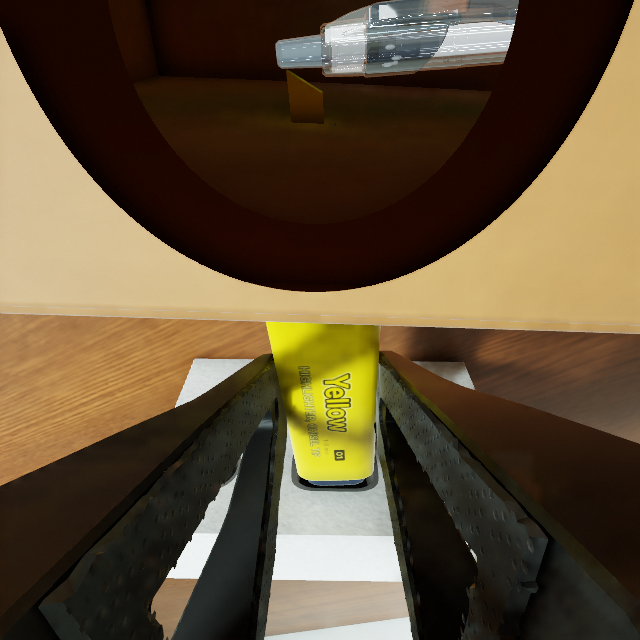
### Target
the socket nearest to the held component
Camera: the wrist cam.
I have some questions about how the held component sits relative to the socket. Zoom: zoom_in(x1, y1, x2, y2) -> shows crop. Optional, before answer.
zoom_in(230, 290, 500, 560)
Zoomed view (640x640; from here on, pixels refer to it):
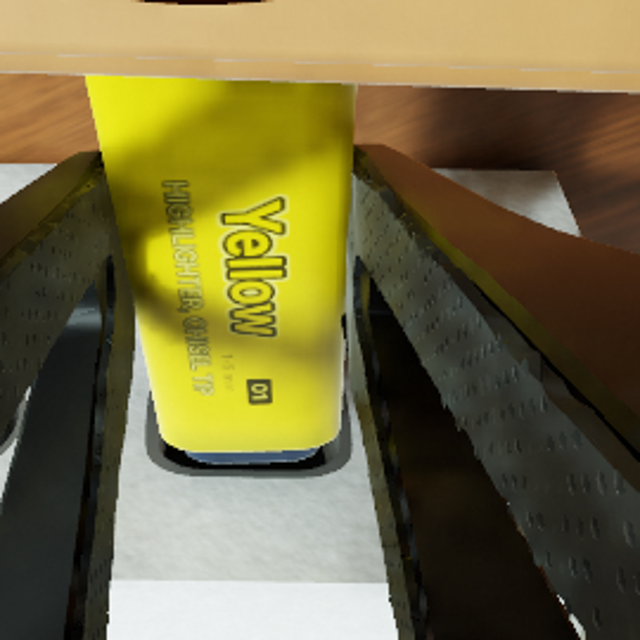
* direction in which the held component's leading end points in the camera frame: [0.07, 0.78, 0.62]

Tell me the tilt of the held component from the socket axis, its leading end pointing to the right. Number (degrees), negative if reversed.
4

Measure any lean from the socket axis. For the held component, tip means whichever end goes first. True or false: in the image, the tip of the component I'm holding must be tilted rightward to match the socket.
False
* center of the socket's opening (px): [248, 418]
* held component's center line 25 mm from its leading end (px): [243, 326]

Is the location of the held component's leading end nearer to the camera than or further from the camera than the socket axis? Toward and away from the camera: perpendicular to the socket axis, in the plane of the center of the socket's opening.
nearer

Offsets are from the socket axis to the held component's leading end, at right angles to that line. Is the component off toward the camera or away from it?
toward
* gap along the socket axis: 2 mm
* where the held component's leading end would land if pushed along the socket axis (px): [251, 439]
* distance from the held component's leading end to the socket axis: 3 mm
